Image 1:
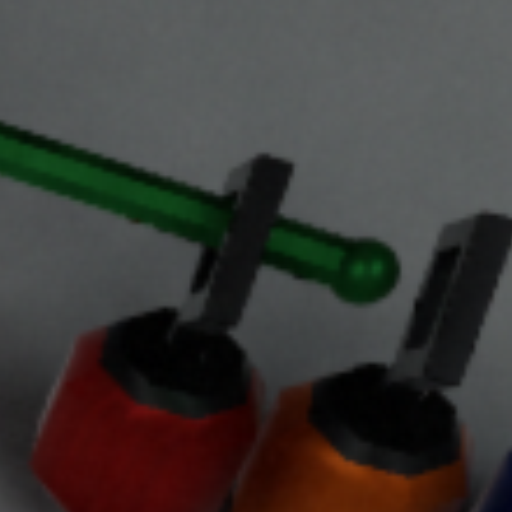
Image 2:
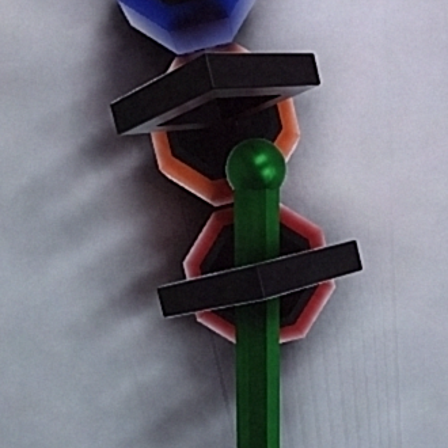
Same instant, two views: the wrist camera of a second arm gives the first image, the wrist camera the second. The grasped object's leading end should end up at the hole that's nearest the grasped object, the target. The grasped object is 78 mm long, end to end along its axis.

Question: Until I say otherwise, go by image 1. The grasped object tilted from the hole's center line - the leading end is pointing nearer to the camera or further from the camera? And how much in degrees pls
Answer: nearer, 13°

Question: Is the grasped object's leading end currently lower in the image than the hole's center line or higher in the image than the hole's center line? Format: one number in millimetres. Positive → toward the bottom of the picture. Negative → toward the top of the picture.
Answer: -0.5

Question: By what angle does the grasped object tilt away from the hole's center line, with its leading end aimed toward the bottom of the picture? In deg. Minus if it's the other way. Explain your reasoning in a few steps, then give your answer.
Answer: Leading end at (396, 283)
30 mm back along its center line: (32, 160)
If it were straight, that would be at (19, 184)
The difference has a component of 27.6 px toward the top of the picture
At about 12.52 px/mm, that's 27.6 / 12.52 = 2.2 mm
Its back end leans asin(2.2 / 30) = 4° that way, so its leading end points toward the bottom of the picture
So: +4

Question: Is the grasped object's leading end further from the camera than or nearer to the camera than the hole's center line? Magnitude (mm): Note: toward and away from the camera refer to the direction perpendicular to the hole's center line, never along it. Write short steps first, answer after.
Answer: Image 1: leading end at (396, 283), hole at (432, 299)
Image 2: leading end at (256, 138), hole at (218, 109)
Let g be the gap along the axis, d the offset away from image 1's camera, and s the offset downward in image 1
s ≈ -0.5 mm
In image 1 it looks 2.9 mm out along the axis: 0.98 g + 0.18 d = 2.9
In image 2 it looks 2.6 mm across the axis (right is positive): -0.78 d + 0.63 s = 2.6
Solving: g = 3.6 mm, d = -3.7 mm
So: nearer, 3.7 mm

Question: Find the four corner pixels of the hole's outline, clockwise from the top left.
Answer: (439, 252), (463, 245), (426, 347), (403, 351)

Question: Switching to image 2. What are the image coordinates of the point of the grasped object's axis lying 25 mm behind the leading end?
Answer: (258, 412)

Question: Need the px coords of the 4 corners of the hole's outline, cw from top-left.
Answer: (155, 125), (215, 97), (282, 93), (221, 120)

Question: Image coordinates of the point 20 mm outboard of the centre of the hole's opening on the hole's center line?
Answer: (270, 323)

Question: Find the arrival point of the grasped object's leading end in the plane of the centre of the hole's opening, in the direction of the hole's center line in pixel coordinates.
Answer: (246, 97)

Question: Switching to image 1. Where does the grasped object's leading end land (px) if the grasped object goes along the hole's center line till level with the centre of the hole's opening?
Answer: (443, 295)

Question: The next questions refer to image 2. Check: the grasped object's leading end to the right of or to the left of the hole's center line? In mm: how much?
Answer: right, 2.6 mm

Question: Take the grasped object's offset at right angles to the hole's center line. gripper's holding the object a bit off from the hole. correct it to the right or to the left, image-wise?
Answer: to the left
